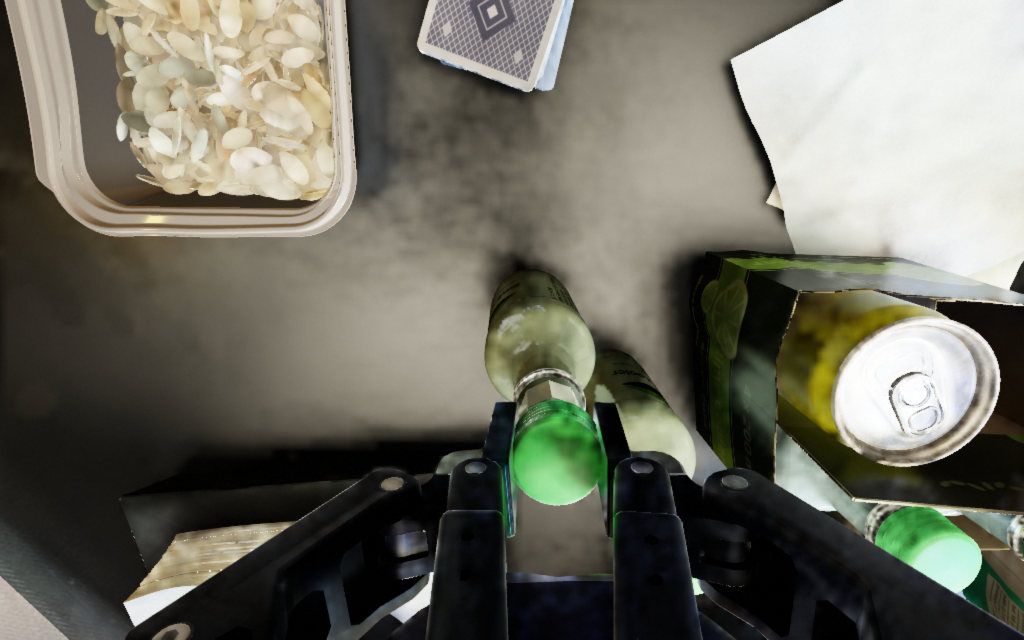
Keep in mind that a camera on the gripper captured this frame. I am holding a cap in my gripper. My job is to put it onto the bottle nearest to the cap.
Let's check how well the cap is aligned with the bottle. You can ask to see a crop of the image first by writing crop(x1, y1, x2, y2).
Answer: crop(490, 370, 630, 510)
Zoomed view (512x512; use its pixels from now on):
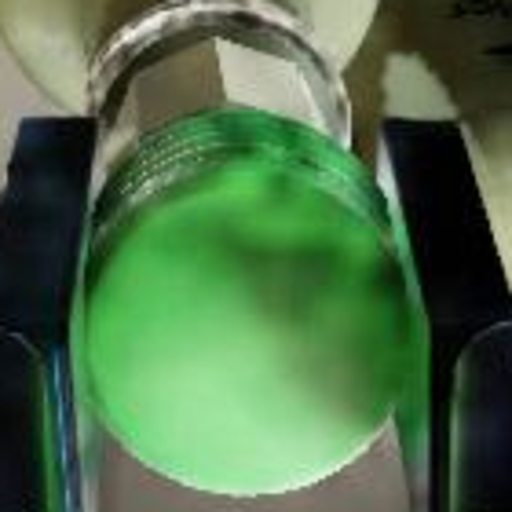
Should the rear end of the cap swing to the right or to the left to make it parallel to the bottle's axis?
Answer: right
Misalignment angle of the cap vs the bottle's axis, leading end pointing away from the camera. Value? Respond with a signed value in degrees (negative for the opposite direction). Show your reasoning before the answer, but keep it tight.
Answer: Leading end at (241, 257)
10 mm back along its center line: (242, 303)
If it were straight, that would be at (252, 319)
The difference has a component of 16.3 px nearer to the camera
At about 11.72 px/mm, that's 16.3 / 11.72 = 1.4 mm
Its rear end leans asin(1.4 / 10) = 8° that way, so its leading end points further from the camera
=> 8
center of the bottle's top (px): (231, 211)
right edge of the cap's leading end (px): (397, 233)
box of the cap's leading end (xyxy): [85, 106, 398, 405]
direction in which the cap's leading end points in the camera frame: [0.07, -0.14, 0.99]
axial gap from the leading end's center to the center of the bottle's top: 7.1 mm
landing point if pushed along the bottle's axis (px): (233, 217)
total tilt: 9°
